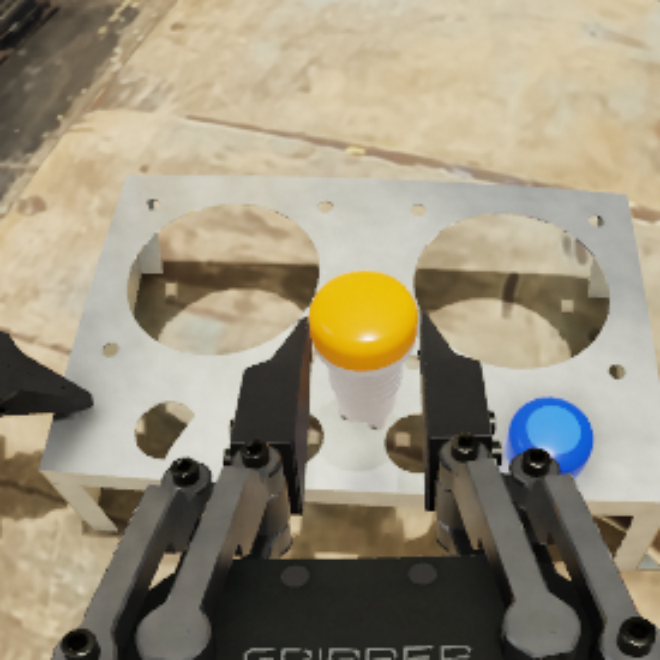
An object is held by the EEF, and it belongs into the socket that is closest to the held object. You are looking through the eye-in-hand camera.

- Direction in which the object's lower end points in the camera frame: [0.02, 0.55, 0.84]
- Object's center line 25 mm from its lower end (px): (365,363)
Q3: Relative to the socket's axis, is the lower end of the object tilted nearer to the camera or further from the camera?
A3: Nearer
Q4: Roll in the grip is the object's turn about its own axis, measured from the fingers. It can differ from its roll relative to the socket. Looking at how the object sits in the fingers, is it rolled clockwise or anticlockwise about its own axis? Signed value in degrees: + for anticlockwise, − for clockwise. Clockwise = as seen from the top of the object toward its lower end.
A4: -23
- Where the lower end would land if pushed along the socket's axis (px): (367,443)
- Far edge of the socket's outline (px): (419,413)
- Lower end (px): (366,412)
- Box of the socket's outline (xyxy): [384, 413, 452, 473]
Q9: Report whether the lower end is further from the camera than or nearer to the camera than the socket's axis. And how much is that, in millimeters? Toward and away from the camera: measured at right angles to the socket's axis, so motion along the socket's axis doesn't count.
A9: 0.9 mm nearer
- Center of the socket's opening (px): (418,442)
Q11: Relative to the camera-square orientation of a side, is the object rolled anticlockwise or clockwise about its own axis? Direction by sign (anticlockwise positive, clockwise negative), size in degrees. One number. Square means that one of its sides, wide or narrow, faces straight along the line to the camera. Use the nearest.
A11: -24
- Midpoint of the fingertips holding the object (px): (363,317)
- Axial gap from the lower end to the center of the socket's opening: 19.7 mm
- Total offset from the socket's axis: 16.2 mm
